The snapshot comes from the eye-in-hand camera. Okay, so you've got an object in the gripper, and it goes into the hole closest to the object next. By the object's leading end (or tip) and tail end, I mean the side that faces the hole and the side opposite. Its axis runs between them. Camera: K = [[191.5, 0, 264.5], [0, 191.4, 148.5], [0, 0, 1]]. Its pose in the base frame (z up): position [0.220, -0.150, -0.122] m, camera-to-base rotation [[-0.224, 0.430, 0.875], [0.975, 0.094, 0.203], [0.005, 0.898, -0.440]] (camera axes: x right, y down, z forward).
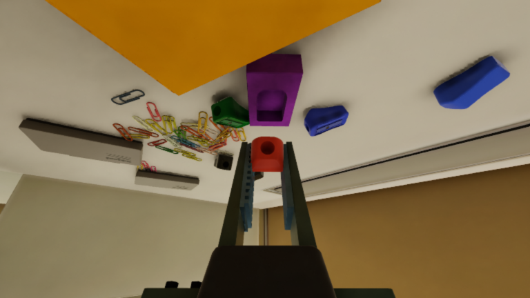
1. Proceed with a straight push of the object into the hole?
No. Swing the object's tail end 7° toward the camera, pivoting on its leading end. Shift the object 3.1 mm right and 1.9 mm away from the camera. Then guide it straight in.
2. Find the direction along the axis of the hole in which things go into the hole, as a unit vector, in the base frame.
[0.00, 0.00, -1.00]
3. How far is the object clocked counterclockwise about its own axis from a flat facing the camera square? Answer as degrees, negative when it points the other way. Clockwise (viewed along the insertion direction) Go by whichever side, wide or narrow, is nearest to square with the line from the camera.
-1
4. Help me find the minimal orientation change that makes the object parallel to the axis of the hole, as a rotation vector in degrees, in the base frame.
[0, -7, 0]
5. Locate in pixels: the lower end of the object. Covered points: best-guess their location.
[267, 146]
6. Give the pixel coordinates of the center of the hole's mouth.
[270, 107]
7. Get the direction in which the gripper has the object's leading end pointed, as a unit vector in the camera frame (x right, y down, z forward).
[0.02, -0.95, 0.33]
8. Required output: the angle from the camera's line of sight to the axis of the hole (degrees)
52°
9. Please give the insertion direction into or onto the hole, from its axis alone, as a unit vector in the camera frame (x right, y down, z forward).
[-0.01, -0.90, 0.44]
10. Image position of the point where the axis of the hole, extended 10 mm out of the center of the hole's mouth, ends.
[271, 118]
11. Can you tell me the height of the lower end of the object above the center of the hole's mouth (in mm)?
33.4 mm
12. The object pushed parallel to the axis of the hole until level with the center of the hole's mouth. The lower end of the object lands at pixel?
[266, 105]
